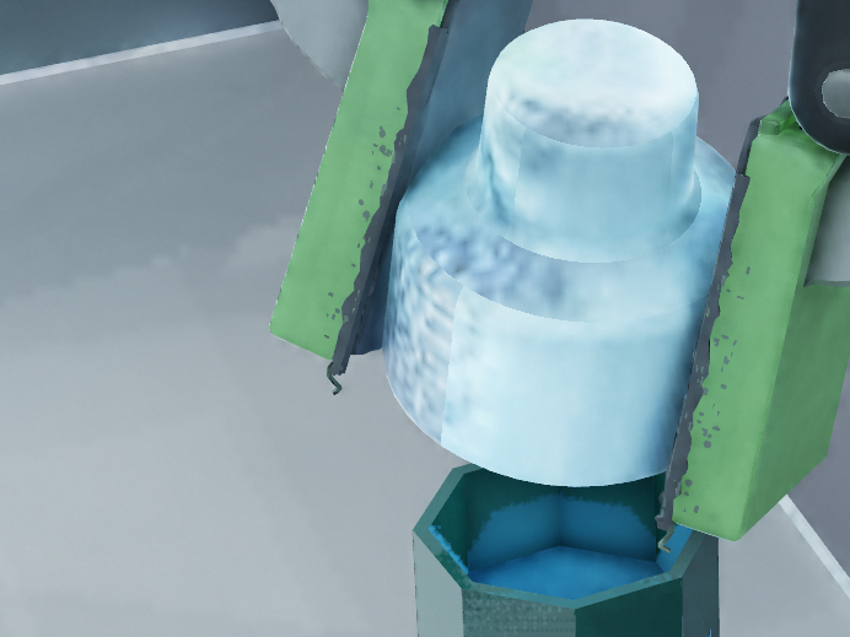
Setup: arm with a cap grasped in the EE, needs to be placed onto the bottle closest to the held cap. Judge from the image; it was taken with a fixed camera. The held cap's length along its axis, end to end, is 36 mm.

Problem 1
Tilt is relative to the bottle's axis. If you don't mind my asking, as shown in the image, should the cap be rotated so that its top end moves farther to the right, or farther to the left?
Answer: Its top end should move 5.9° farther to the left.

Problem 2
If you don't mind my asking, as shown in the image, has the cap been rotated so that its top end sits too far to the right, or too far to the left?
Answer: Its top end sits 5.9° too far to the right.

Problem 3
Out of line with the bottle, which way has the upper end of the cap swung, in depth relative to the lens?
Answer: Toward the lens

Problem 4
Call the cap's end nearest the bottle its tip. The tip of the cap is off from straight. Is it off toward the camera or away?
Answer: away

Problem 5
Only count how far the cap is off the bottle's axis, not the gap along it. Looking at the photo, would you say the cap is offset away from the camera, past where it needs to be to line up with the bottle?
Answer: Yes

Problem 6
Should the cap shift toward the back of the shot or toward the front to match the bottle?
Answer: Toward the front

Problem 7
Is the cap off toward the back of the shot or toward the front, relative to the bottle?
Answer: Toward the back
